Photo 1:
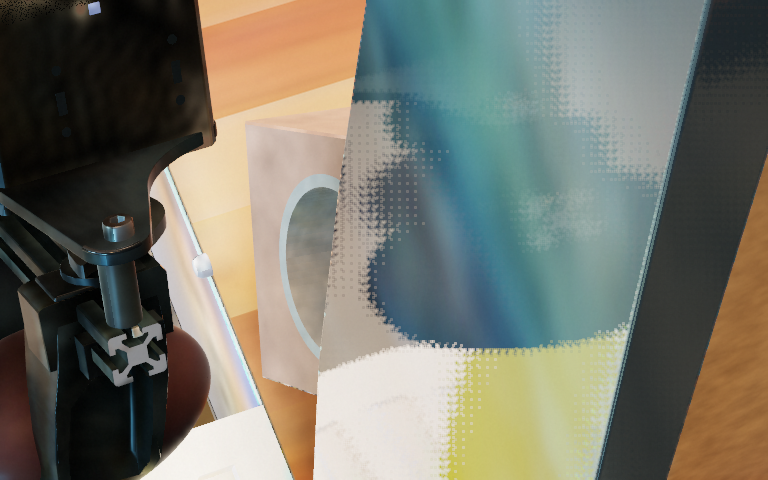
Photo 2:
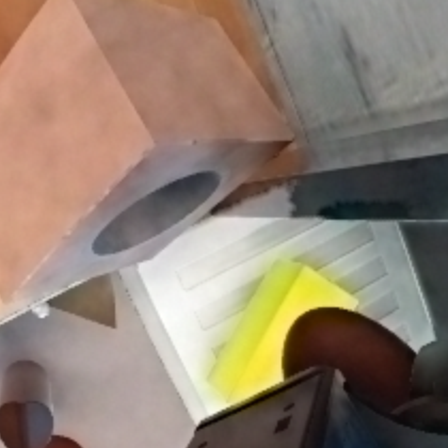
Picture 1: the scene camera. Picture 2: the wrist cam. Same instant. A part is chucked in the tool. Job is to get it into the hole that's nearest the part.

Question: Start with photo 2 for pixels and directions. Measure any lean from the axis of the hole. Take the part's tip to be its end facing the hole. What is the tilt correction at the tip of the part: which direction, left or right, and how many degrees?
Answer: Right, 4.2°

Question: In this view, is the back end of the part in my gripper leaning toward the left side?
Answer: No

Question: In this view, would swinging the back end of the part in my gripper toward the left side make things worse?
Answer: No

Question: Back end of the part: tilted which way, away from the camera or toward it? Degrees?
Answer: Away from the camera, 10.0°

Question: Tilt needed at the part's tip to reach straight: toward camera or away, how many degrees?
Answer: Away, 10.0°

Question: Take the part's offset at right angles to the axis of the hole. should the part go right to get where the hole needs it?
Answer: no

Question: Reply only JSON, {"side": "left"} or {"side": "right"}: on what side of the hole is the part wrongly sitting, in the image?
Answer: {"side": "right"}

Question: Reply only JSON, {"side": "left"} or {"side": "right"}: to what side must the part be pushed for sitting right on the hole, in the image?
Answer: {"side": "left"}
